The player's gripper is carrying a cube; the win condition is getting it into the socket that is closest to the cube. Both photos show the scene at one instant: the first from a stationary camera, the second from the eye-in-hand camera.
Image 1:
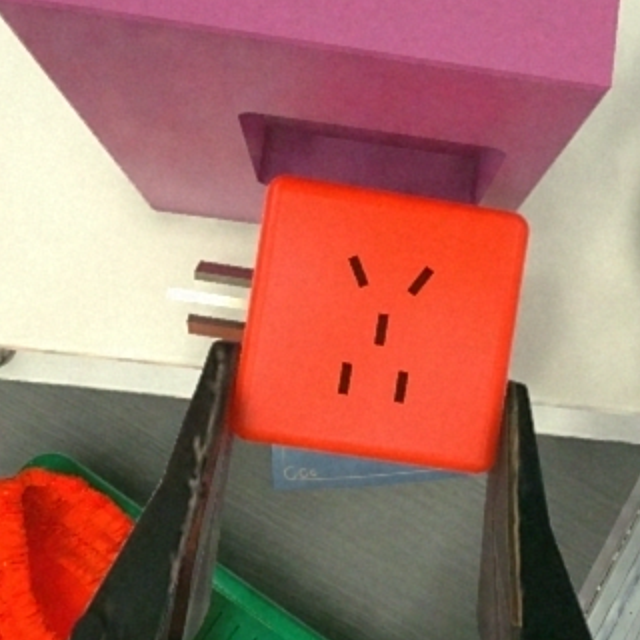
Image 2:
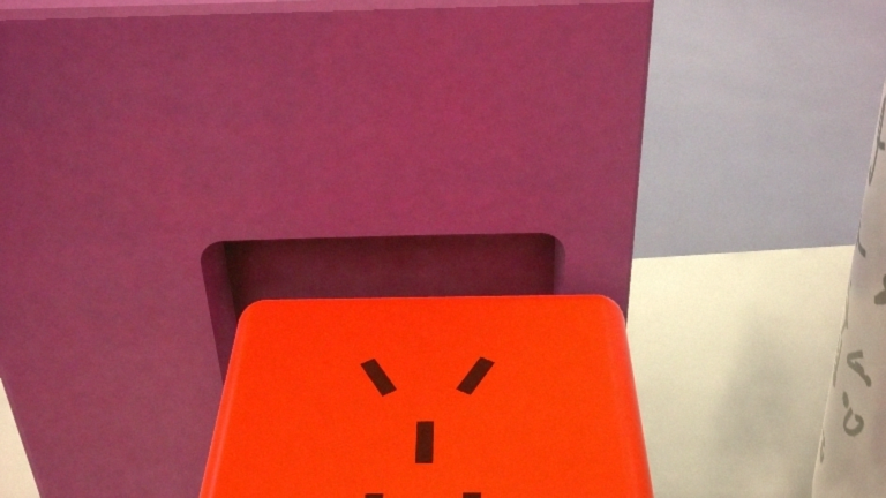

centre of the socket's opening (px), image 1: [369, 169]
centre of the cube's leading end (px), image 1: [397, 207]
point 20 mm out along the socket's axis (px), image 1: [359, 245]
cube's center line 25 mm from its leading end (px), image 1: [382, 304]
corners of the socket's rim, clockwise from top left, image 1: [235, 109], [510, 150], [472, 215], [258, 185]
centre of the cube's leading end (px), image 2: [436, 410]
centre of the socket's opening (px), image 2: [391, 377]
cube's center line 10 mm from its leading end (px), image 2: [435, 455]
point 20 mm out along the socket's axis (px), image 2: [387, 455]
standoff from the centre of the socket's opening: 8.6 mm
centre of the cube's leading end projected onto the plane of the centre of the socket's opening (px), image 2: [436, 378]
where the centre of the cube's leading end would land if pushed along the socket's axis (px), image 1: [401, 175]
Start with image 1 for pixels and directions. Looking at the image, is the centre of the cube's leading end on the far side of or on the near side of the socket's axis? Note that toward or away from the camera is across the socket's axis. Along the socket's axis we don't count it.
far side
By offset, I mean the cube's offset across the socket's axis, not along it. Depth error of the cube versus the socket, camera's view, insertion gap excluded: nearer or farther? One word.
farther
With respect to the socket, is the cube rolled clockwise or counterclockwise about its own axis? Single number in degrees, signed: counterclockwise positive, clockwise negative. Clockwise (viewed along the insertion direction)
0
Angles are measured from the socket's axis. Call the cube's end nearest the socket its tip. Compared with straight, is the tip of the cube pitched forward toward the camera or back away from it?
The tip is pitched forward toward the camera.
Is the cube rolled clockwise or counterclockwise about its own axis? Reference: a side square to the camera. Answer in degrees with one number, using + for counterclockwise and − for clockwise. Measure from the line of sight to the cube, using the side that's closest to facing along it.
-1
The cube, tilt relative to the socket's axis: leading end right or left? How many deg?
1° right
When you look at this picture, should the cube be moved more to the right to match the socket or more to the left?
left
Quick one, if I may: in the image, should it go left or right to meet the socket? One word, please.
left
